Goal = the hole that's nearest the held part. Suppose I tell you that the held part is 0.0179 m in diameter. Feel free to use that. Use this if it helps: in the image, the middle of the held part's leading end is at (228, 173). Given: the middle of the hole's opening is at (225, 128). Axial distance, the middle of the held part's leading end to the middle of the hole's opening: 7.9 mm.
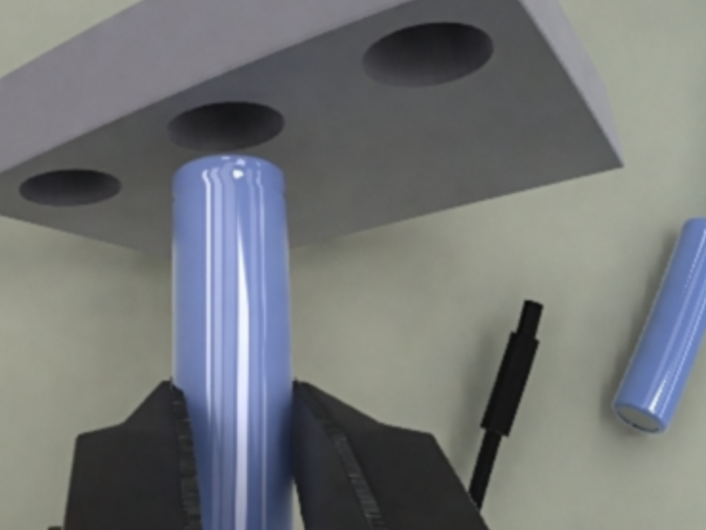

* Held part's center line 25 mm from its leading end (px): (231, 326)
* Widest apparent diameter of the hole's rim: 120 px
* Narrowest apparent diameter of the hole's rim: 49 px
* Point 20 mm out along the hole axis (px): (237, 245)
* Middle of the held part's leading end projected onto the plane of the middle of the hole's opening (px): (223, 129)
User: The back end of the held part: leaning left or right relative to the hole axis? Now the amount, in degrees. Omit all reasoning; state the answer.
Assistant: 4° left
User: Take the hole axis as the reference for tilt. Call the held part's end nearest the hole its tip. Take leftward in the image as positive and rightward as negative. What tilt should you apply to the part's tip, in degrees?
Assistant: 4°
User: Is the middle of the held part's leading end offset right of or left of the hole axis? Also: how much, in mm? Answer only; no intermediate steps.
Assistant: 0 mm
